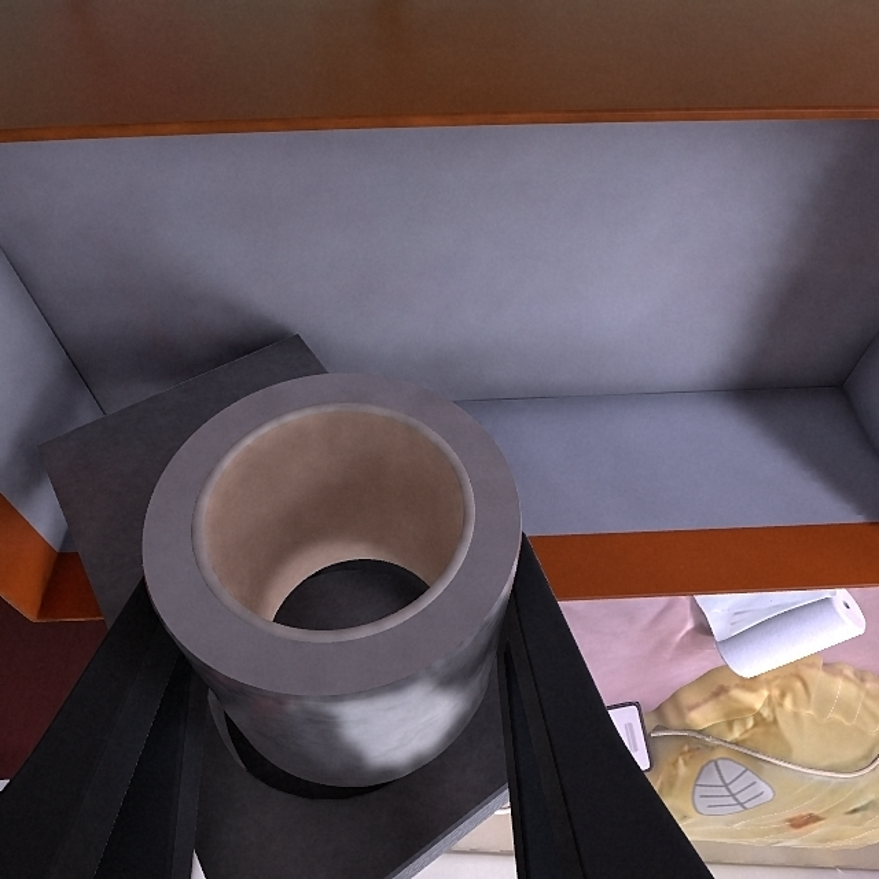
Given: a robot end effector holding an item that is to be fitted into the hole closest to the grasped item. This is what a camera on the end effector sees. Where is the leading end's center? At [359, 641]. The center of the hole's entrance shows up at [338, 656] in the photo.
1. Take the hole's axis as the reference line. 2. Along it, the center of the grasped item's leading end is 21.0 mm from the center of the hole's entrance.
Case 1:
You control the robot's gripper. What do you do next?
Move the item 4.3 mm left and 6.8 mm farther from the camera. Then push it straight in.
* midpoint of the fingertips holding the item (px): [351, 547]
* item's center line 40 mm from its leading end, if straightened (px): [331, 521]
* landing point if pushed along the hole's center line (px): [368, 681]
